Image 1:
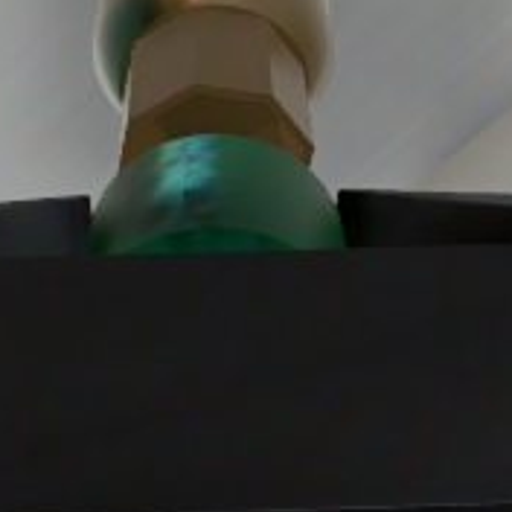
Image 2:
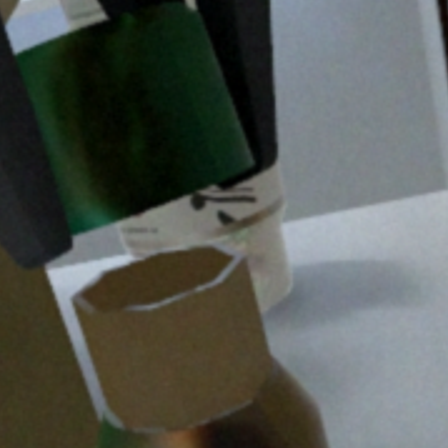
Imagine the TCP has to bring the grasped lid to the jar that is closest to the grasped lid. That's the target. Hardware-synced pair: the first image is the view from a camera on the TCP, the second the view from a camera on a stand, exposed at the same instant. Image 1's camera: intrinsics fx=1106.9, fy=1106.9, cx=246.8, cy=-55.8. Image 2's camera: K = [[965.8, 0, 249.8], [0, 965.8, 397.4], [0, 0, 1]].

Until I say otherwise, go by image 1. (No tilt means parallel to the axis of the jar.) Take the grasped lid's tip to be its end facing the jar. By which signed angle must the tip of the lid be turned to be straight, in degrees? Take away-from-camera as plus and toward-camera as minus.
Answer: -10°

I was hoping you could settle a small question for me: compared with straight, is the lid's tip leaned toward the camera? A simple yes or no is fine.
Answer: No

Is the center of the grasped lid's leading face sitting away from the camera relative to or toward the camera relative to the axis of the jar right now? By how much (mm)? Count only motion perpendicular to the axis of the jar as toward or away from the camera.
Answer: away, 4 mm

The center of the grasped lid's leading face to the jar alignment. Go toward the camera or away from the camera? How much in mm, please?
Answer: toward, 4 mm

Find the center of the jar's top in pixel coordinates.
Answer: (214,165)

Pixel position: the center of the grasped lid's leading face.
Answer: (216,247)

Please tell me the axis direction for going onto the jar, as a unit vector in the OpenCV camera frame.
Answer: [-0.04, -0.45, 0.89]

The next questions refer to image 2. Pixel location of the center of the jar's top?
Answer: (156,275)

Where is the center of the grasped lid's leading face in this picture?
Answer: (147,202)

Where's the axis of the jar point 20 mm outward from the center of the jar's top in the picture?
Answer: (116,143)

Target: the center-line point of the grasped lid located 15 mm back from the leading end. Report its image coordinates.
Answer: (107,97)

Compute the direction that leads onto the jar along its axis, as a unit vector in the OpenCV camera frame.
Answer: [0.24, 0.87, 0.42]

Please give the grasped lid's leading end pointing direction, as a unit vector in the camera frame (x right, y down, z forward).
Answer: [0.33, 0.90, 0.28]

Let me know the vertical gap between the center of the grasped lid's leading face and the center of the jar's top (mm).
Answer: 12 mm

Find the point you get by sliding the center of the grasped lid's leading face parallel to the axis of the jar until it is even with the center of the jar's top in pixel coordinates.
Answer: (169,278)

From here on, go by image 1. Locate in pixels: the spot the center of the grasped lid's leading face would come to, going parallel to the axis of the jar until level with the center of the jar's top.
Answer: (215,187)

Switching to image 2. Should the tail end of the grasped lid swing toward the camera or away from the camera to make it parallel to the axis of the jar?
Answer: toward

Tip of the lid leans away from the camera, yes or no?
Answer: No
